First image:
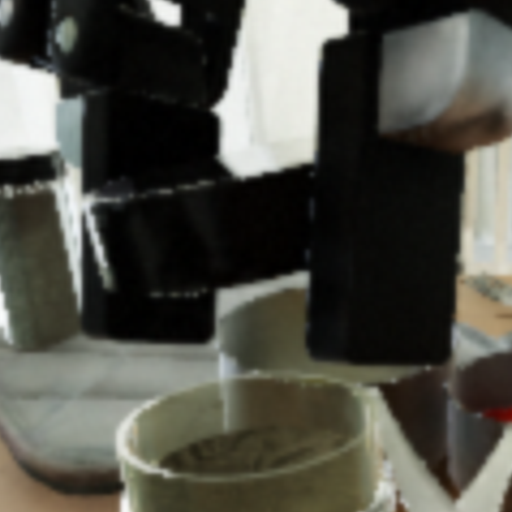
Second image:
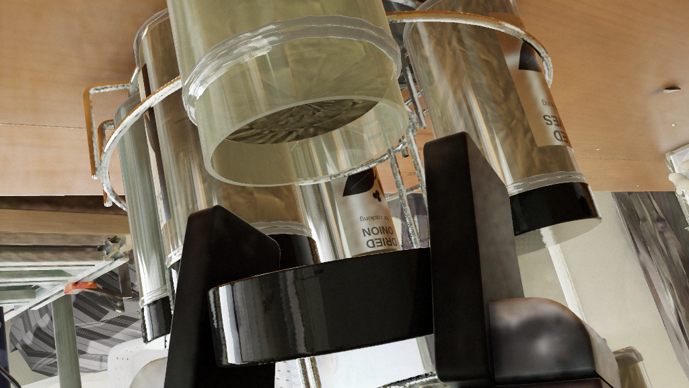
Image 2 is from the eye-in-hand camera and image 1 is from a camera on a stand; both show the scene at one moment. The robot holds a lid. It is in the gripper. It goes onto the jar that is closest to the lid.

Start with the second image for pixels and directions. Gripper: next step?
Tilt the lid's tail end 4.1° right and 6.0° toward the camera, pivoting on its leading end. Move the lid 5.1 mm away from the camera. Then slide it straight on.
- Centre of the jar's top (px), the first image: (248, 419)
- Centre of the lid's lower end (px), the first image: (262, 248)
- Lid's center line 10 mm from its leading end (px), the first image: (245, 177)
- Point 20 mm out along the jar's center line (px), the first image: (232, 293)
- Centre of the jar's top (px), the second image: (308, 147)
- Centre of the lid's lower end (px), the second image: (338, 270)
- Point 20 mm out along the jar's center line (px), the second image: (332, 245)
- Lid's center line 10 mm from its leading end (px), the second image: (348, 328)
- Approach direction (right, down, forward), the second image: [-0.24, -0.93, 0.29]
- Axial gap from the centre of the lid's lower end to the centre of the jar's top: 25.7 mm
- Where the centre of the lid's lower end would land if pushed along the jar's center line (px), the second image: (306, 137)
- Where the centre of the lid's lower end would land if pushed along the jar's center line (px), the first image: (280, 413)
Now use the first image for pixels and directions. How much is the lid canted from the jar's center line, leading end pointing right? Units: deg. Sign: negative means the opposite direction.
6.8
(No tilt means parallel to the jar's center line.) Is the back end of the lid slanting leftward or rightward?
It slants leftward.
